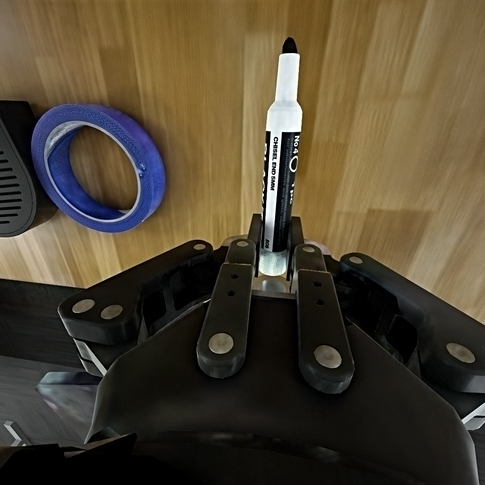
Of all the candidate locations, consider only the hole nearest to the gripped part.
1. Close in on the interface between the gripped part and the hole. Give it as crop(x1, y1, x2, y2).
crop(180, 160, 370, 350)
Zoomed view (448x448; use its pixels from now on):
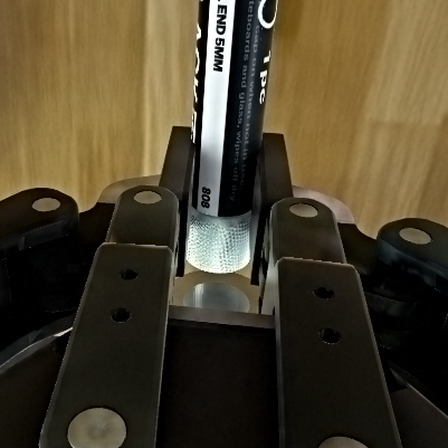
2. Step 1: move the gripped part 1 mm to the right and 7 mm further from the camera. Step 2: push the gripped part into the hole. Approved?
Yes. It's already straight, so go ahead.
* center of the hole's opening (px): [216, 302]
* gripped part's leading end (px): [216, 254]
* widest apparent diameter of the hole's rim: 66 px
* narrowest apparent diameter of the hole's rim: 42 px
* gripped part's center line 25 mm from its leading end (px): [223, 172]
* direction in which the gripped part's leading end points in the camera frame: [-0.01, 0.88, 0.47]
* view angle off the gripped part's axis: 56°
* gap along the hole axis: 22 mm
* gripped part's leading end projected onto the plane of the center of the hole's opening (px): [213, 316]
